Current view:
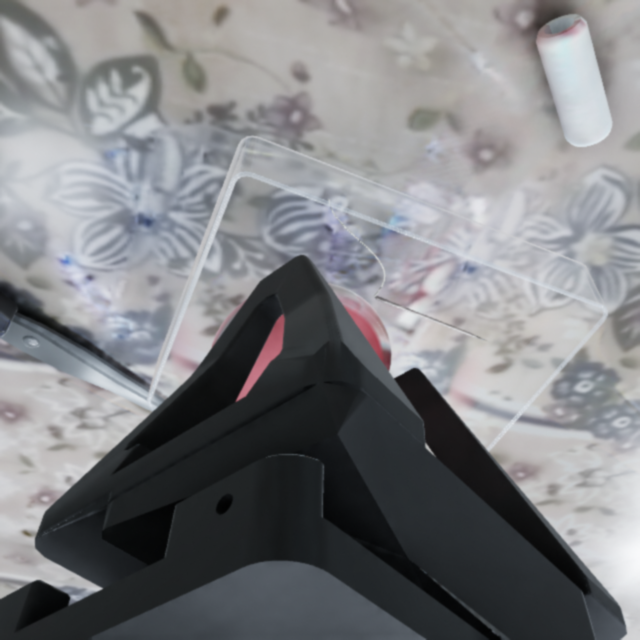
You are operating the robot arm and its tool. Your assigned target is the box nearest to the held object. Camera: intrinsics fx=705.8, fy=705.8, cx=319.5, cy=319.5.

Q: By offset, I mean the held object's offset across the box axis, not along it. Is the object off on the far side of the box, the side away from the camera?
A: No

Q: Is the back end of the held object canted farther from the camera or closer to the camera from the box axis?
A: closer

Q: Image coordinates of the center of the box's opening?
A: [364, 362]

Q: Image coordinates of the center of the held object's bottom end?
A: [300, 357]

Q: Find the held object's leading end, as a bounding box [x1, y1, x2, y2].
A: [209, 278, 387, 426]

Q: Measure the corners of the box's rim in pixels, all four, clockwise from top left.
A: [238, 171], [609, 311], [450, 492], [147, 406]

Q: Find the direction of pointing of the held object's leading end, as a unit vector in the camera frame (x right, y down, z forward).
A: [-0.16, -0.53, 0.83]

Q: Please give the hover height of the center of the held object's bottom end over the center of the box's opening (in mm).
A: 5.9 mm

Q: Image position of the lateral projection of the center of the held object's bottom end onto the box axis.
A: [365, 376]

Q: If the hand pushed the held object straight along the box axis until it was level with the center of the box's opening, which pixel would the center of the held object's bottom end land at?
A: [300, 342]

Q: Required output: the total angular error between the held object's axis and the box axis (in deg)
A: 12 degrees
